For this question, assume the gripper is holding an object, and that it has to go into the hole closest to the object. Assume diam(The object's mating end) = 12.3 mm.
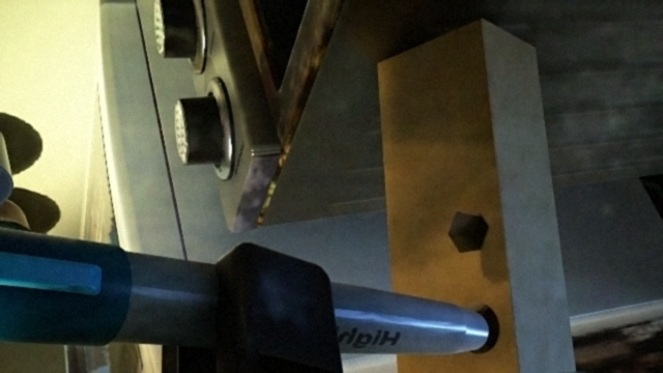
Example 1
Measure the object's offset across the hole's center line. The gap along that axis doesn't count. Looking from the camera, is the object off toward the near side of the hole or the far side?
Near side

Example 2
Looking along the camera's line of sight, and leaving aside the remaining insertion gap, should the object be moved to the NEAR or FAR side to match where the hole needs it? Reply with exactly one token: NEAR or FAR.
FAR

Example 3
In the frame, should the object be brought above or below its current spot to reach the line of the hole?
Above

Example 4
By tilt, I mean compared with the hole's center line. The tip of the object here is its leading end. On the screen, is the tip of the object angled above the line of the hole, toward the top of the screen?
No

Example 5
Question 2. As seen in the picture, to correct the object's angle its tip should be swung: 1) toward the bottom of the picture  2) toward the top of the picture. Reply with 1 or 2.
2

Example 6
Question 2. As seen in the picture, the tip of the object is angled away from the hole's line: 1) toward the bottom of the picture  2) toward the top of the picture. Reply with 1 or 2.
1
